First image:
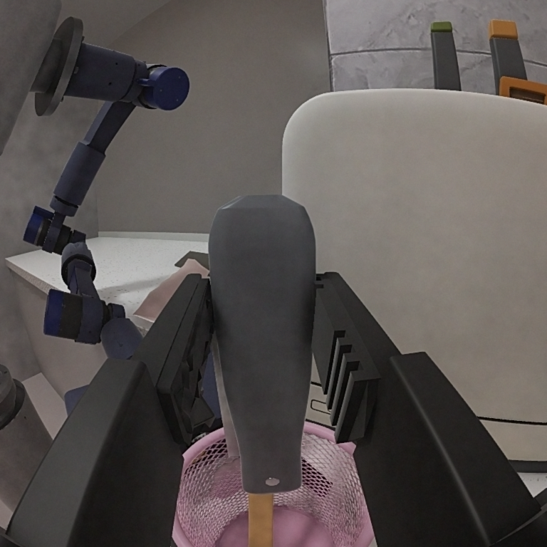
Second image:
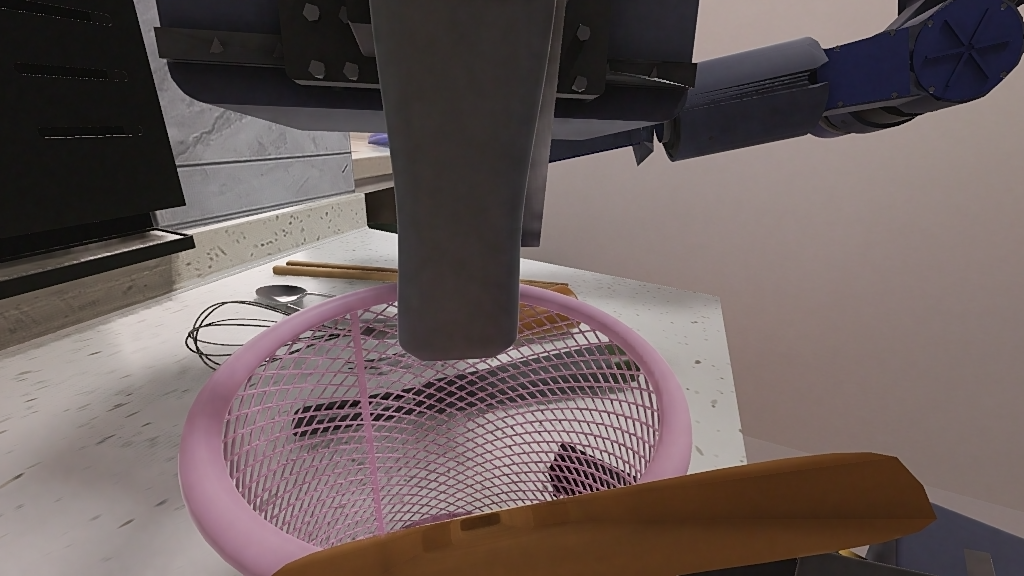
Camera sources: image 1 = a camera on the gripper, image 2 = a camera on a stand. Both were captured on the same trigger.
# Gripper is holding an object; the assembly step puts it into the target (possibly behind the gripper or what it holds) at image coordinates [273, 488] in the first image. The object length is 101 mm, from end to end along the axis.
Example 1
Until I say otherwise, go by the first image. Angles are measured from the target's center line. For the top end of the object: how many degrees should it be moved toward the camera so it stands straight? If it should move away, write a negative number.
+3°
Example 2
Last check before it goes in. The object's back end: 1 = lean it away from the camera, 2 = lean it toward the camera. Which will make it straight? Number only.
2
